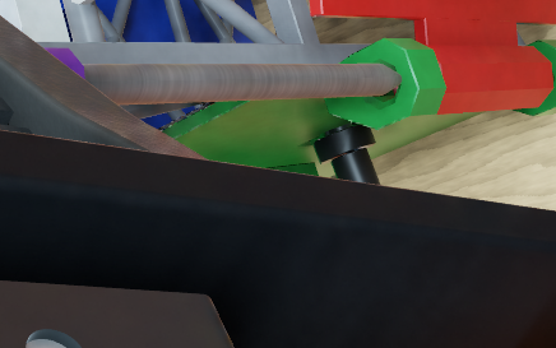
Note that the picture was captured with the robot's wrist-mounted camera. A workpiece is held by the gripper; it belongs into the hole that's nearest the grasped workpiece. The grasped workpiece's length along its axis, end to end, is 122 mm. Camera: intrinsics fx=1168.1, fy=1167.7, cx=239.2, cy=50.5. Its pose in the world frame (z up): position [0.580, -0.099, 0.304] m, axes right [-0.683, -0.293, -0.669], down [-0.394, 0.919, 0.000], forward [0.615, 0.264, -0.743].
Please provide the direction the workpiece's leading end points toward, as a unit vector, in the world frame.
[-0.02, 0.00, -1.00]
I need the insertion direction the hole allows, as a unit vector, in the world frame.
[0.00, 0.00, -1.00]
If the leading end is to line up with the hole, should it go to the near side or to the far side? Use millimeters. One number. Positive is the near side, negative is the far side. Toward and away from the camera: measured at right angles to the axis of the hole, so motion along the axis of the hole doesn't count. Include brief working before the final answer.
Leading end at (397, 79), hole at (379, 84)
Gap along the axis ≈ 0.9 mm
Pushed straight in, it lands at (400, 79)
Its miss has a component of 20.8 px to the near side
Scale that way ≈ 4.33 px/mm
Offset = 20.8 / 4.33 = 4.8 mm
=> -4.8
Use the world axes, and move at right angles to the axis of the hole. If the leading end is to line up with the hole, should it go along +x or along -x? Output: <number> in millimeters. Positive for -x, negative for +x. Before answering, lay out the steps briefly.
Move toward the bottom of the picture ≈ 0.8 mm, along [-0.44, 0.90, 0.00]
Move to the far side ≈ 4.8 mm, along [0.90, 0.44, 0.00]
x: 0.8 × -0.44 + 4.8 × 0.9 = 4.0 mm
=> -4.0
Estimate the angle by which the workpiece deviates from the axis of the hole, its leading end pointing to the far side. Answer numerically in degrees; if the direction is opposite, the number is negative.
-1
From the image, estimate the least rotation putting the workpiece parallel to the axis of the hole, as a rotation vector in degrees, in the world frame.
[0, -1, 0]
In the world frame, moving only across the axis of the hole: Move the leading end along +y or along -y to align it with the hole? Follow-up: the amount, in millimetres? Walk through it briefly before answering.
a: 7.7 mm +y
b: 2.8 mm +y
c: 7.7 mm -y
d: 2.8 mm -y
Move toward the bottom of the picture ≈ 0.8 mm, along [-0.44, 0.90, 0.00]
Move to the far side ≈ 4.8 mm, along [0.90, 0.44, 0.00]
y: 0.8 × 0.9 + 4.8 × 0.44 = 2.8 mm
=> b
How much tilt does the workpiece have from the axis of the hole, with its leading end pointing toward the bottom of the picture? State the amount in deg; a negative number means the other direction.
0
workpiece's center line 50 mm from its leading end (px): (214, 82)
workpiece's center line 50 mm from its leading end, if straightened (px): (217, 85)
